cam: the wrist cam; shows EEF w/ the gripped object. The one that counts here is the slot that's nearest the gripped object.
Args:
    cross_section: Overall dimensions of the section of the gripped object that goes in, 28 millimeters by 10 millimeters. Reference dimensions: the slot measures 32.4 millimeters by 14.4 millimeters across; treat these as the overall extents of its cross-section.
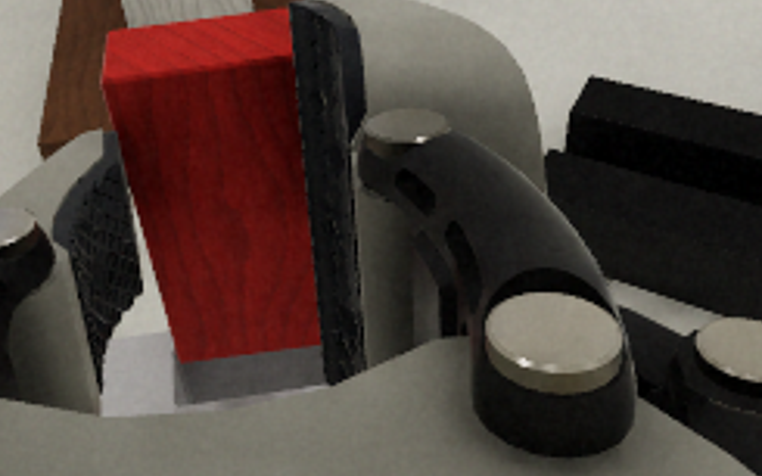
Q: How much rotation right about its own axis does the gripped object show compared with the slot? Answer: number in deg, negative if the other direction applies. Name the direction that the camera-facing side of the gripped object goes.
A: -1
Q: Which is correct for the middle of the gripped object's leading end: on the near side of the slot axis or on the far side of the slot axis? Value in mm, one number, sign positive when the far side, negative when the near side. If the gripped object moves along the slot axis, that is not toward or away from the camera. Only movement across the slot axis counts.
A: -2.7
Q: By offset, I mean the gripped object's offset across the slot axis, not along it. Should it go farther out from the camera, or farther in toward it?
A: Farther out from the camera, 2.7 mm.
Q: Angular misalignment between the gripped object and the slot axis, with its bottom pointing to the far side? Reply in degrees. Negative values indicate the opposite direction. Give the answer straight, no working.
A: -1
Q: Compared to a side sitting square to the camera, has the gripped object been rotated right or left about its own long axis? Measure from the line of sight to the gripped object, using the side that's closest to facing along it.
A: Left
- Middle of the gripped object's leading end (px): (252, 345)
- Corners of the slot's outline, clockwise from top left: (172, 346), (328, 323), (339, 382), (173, 407)
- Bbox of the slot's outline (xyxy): [172, 323, 339, 407]
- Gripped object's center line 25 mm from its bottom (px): (235, 252)
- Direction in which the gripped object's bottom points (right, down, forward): [0.11, 0.80, 0.60]
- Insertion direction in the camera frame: [0.12, 0.78, 0.62]
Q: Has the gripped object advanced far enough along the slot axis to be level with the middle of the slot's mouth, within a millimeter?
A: No
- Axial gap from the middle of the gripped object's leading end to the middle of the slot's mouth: 9.3 mm
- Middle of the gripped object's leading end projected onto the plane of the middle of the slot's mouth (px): (257, 374)
